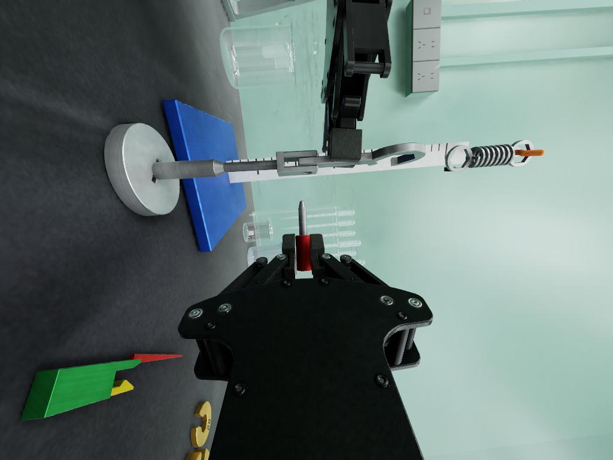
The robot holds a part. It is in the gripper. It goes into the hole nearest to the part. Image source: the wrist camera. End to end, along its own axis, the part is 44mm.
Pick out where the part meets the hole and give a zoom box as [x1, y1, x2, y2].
[240, 160, 360, 280]
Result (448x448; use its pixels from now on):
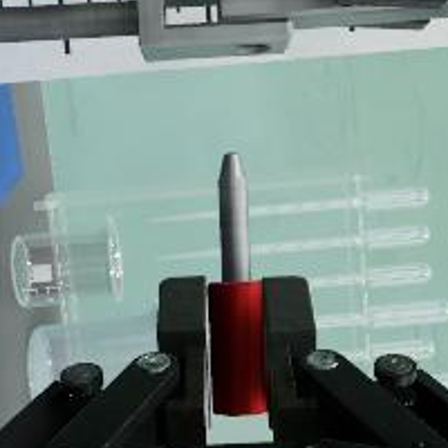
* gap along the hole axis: 19 mm
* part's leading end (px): [231, 153]
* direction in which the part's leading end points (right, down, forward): [-0.04, -1.00, 0.00]
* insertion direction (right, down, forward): [-0.06, -1.00, -0.01]
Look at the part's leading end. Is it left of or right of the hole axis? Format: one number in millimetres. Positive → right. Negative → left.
-5
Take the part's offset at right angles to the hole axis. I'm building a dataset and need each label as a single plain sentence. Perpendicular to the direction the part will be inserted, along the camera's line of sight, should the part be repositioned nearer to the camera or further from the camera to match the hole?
It should be repositioned further from the camera.
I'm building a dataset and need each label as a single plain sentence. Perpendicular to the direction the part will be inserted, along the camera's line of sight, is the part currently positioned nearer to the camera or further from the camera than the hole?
It is positioned nearer to the camera.
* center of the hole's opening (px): [251, 48]
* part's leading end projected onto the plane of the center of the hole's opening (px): [224, 44]
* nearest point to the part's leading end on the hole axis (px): [257, 154]
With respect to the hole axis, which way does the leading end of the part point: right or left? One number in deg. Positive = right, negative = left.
1.1
